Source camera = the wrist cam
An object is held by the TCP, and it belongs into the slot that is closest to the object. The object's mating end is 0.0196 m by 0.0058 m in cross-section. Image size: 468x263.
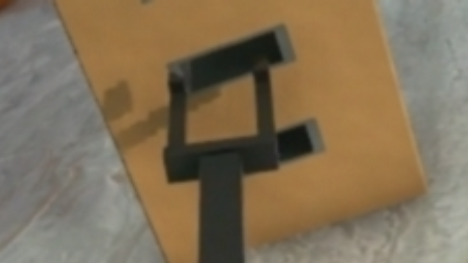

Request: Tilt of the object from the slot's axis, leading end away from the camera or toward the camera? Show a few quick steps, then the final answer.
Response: Leading end at (220, 78)
50 mm back along its center line: (221, 211)
If it were straight, that would be at (220, 189)
The difference has a component of 22.2 px away from the camera
At about 5.65 px/mm, that's 22.2 / 5.65 = 3.9 mm
Its tail end leans asin(3.9 / 50) = 4° that way, so its leading end points toward the camera
Answer: Toward
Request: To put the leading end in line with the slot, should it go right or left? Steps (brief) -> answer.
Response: Leading end at (220, 78), slot at (231, 62)
Gap along the axis ≈ 9.5 mm
Pushed straight in, it lands at (220, 62)
Its miss has a component of 11.2 px left
Scale that way ≈ 4.95 px/mm
Offset = 11.2 / 4.95 = 2.3 mm
Answer: Right
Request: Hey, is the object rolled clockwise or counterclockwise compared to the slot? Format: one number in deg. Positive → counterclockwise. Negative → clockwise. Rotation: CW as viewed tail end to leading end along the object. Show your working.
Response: Across its leading end, its midline runs from (170, 85) to (269, 72)
Matched to the slot, that would run from (173, 94) to (267, 62)
So it's rolled about 12° clockwise
Answer: -12
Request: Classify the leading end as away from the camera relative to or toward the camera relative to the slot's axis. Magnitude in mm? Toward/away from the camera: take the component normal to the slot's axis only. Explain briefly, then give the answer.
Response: Leading end at (220, 78), slot at (231, 62)
Gap along the axis ≈ 9.5 mm
Pushed straight in, it lands at (220, 62)
Its miss has a component of 0.3 px toward the camera
Scale that way ≈ 4.83 px/mm
Offset = 0.3 / 4.83 = 0.1 mm
Answer: Toward, 0.1 mm
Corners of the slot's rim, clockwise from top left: (178, 63), (274, 30), (284, 60), (189, 93)
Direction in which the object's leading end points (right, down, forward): [-0.01, -0.63, 0.78]
